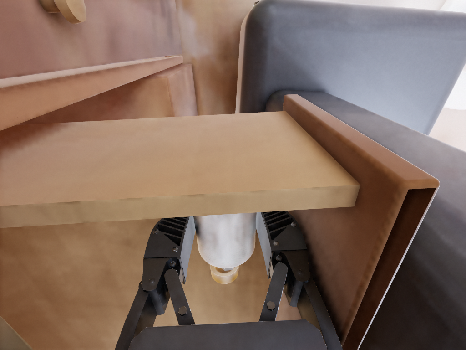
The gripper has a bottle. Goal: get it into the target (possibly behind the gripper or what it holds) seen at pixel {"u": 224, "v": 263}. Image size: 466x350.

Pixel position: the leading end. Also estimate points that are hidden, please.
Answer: (227, 262)
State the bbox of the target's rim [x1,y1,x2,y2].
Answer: [214, 255, 234, 273]
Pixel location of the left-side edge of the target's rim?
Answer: (213, 264)
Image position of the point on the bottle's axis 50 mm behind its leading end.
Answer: (225, 221)
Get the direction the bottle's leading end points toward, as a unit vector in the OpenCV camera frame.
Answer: [0.02, 0.87, 0.50]
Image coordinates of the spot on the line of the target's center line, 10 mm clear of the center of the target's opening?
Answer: (223, 256)
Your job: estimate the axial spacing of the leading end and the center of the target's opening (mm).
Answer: 1.4 mm
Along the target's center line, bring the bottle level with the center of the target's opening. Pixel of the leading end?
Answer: (227, 263)
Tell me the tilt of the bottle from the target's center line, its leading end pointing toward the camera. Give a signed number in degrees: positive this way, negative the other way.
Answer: 0
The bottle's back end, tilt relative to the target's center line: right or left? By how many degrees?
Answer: 0°
